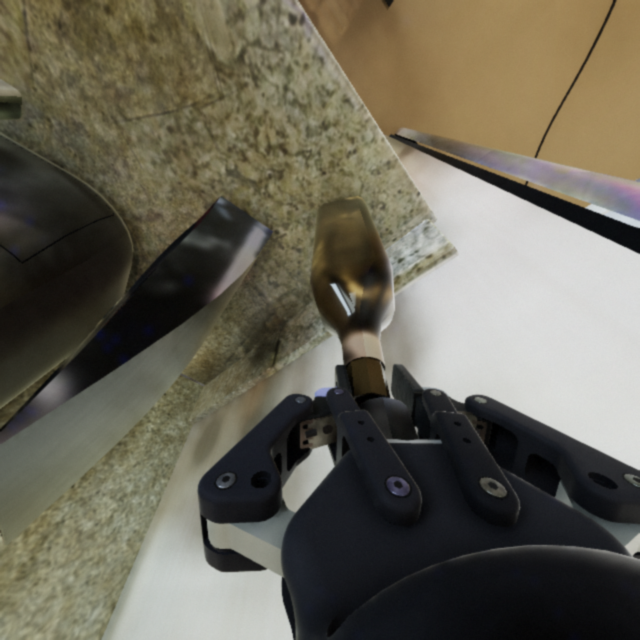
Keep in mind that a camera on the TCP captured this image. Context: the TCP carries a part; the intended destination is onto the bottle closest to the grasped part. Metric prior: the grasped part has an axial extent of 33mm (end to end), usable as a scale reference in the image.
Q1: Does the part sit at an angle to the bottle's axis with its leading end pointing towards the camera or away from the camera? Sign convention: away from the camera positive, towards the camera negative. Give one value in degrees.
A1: 5.0
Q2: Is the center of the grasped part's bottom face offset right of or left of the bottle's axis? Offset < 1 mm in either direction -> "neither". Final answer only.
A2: Right
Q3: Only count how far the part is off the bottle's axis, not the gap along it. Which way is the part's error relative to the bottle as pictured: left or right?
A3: Right
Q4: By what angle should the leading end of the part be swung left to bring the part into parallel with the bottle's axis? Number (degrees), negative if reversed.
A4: -1.7
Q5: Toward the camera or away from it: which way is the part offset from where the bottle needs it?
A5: Toward
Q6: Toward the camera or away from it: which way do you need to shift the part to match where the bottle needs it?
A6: Away
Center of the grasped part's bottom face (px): (379, 414)
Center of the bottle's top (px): (369, 405)
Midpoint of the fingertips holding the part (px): (367, 377)
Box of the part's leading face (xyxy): [351, 396, 408, 430]
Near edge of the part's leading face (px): (377, 396)
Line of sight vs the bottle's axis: 59.4 deg
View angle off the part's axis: 56.5 deg
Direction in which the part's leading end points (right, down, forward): [0.01, -0.57, 0.82]
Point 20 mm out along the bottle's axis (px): (374, 439)
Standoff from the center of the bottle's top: 8.1 mm
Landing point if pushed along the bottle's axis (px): (377, 400)
